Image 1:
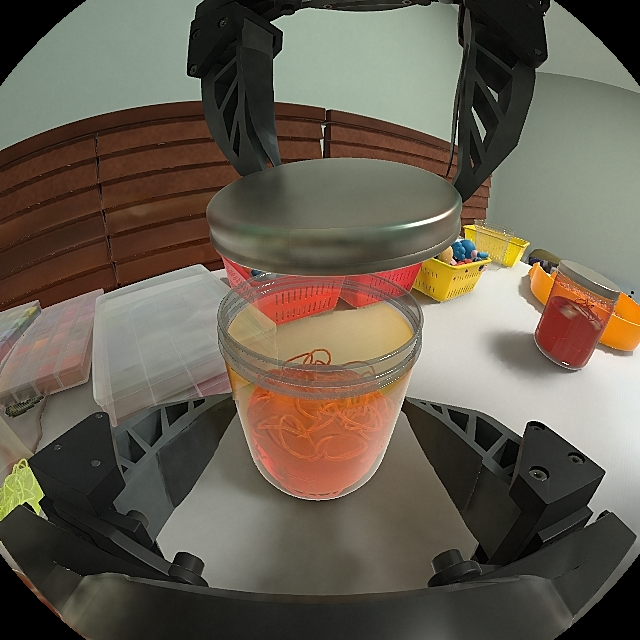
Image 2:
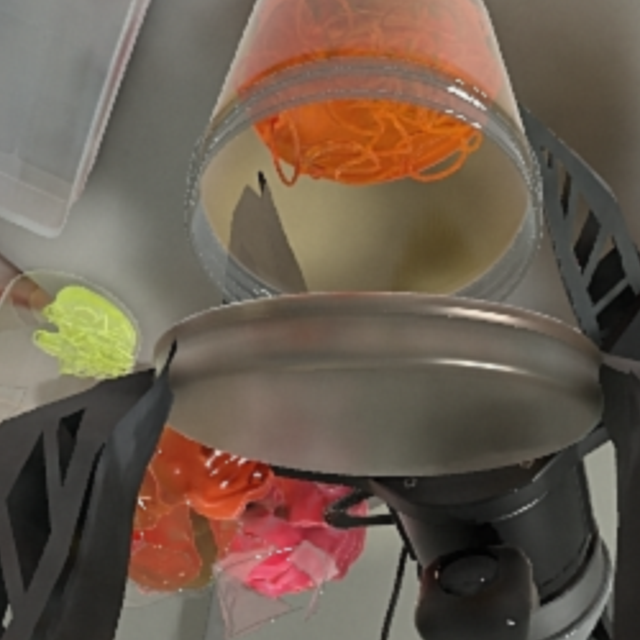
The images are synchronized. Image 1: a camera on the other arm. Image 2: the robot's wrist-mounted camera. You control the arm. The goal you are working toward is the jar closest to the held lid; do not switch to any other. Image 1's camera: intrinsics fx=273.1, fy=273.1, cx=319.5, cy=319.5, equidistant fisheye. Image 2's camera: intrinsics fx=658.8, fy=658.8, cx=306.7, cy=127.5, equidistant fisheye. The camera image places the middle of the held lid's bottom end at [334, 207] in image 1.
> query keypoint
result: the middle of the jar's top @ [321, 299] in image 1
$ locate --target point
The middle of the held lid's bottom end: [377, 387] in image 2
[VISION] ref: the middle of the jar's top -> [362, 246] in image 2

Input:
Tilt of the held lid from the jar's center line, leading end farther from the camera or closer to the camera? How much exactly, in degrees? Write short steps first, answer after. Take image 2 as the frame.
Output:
If it were straight, the held lid would be seen about 58° from end-on
It's seen about 72° from end-on
Its rear end leans 72 - 58 = 14° farther from the camera, so its leading end points closer to the camera
=> 14° closer
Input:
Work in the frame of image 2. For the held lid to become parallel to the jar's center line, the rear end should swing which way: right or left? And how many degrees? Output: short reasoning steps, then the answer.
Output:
Leading end at [377, 387]
10 mm back along its center line: [374, 438]
If it were straight, that would be at [375, 434]
The difference has a component of 0.2 px left
At about 5.6 px/mm, that's 0.2 / 5.6 = 0.0 mm
Its rear end leans asin(0.0 / 10) = 0° that way
=> 0°
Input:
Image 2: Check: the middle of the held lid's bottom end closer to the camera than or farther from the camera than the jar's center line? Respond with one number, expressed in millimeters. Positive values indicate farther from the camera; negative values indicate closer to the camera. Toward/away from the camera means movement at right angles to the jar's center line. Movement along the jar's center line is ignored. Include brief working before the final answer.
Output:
Image 2: leading end at [377, 387], jar at [362, 246]
Image 1: leading end at [334, 207], jar at [321, 299]
Let g be the gap along the axis, d the offset away from image 2's camera, and s the offset to the right in image 2
s ≈ 4.2 mm
In image 2 it looks 26.6 mm out along the axis: 0.71 g + 0.7 d - 0.01 s = 26.6
In image 1 it looks 31.5 mm out along the axis: 0.89 g - 0.42 d - 0.16 s = 31.5
Solving: g = 36.6 mm, d = 0.9 mm
=> 0.9
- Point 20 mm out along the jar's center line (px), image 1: [322, 250]
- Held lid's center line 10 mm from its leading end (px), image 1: [332, 179]
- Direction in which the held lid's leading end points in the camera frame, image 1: [0.07, 0.71, 0.70]
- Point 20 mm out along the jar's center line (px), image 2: [358, 316]
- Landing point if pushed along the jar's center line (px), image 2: [380, 249]
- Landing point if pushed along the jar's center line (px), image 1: [330, 302]
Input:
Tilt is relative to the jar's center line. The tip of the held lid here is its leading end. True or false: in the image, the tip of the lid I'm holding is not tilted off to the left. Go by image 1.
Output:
True
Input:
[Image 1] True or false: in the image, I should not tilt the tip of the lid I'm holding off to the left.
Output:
False
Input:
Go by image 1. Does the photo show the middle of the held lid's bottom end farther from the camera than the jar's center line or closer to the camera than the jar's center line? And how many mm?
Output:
2.2 mm closer
